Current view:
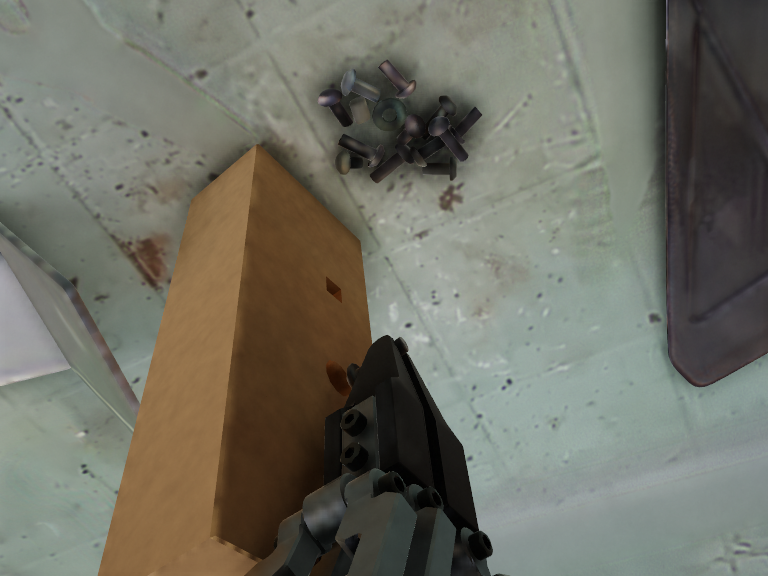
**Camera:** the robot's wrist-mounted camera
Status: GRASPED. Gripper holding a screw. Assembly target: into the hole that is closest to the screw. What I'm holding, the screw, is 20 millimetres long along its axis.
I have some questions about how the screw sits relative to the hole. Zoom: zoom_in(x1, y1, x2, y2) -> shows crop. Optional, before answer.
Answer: zoom_in(290, 310, 420, 440)
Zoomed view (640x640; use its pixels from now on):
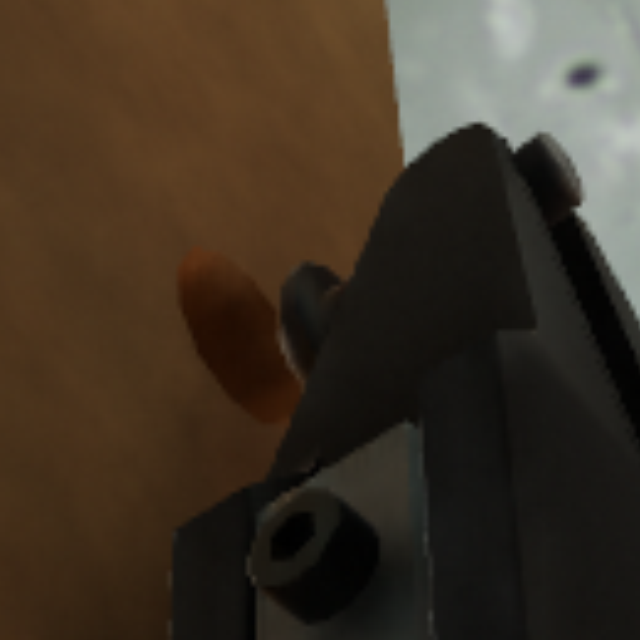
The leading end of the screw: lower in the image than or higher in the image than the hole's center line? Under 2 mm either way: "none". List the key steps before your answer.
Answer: Leading end at (308, 355), hole at (241, 336)
Gap along the axis ≈ 5.1 mm
Pushed straight in, it lands at (242, 398)
Its miss has a component of 53.0 px down in the image
Scale that way ≈ 16.92 px/mm
Offset = 53.0 / 16.92 = 3.1 mm
Answer: Lower
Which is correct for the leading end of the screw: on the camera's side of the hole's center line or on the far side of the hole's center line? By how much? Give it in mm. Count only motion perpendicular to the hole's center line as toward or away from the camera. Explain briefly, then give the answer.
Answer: Leading end at (308, 355), hole at (241, 336)
Gap along the axis ≈ 5.1 mm
Pushed straight in, it lands at (242, 398)
Its miss has a component of 32.1 px towards the camera
Scale that way ≈ 7.7 px/mm
Offset = 32.1 / 7.7 = 4.2 mm
Answer: Camera's side, 4.2 mm
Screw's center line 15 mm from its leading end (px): (510, 226)
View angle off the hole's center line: 63°
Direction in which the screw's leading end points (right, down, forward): [-0.78, 0.53, 0.33]
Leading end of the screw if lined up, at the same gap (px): (305, 294)
